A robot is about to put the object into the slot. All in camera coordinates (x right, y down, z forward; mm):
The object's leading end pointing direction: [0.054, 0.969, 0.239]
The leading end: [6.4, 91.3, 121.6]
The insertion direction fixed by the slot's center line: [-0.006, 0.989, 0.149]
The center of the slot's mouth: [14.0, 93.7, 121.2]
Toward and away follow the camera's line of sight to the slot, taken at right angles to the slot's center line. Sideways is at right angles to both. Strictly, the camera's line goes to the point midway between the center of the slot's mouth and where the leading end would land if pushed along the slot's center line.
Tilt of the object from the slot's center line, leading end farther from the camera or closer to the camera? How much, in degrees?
6° farther

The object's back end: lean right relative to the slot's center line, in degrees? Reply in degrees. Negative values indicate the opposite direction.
-3

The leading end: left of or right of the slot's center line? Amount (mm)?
8 mm left
